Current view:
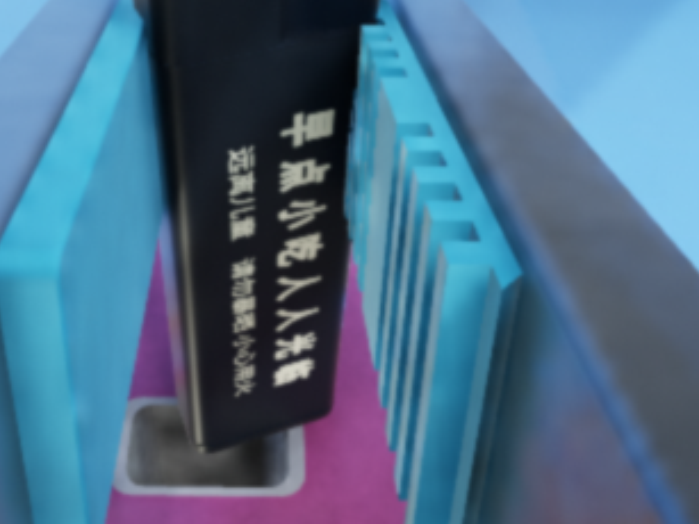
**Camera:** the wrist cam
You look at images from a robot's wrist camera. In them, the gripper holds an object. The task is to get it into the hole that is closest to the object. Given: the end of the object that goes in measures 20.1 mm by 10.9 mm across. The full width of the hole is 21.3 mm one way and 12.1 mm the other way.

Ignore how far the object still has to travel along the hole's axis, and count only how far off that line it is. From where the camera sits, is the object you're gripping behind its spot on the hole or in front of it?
Behind

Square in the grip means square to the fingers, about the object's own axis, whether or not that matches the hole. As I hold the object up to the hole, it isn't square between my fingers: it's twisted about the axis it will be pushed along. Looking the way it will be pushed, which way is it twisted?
Counterclockwise

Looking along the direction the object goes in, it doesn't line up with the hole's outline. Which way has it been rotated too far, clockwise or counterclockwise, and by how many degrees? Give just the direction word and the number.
counterclockwise 19.7

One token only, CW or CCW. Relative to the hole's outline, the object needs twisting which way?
CW

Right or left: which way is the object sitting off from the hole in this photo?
right

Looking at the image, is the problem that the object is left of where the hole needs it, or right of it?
It's right of it.
